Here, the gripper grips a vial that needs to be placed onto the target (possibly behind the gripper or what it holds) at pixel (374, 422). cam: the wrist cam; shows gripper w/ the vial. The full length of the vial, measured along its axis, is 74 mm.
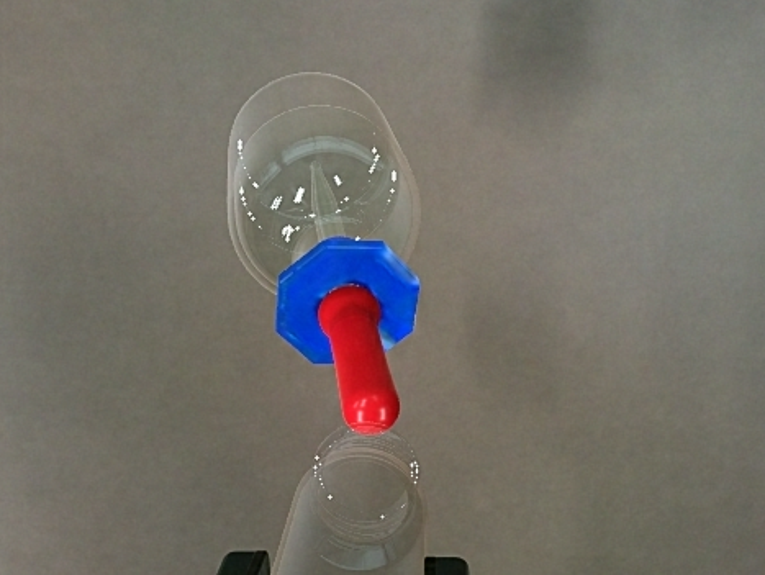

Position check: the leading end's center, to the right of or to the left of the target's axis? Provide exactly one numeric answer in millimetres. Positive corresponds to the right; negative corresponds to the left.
-4
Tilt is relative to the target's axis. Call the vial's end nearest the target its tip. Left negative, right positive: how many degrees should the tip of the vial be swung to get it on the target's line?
-8°
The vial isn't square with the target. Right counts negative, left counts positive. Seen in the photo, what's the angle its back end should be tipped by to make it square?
-8°
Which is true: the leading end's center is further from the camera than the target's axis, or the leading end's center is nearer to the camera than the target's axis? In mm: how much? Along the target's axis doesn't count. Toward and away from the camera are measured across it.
further, 8 mm
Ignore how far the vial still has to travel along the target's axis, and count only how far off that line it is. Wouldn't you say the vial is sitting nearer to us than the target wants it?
No
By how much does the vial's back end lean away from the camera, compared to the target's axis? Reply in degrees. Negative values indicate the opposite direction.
-21
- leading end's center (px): (366, 471)
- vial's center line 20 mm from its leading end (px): (360, 515)
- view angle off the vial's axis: 25°
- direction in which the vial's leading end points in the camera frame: [0.02, -0.21, 0.98]
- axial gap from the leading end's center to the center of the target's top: 6 mm
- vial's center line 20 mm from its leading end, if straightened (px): (381, 542)
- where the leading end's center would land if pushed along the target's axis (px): (362, 452)
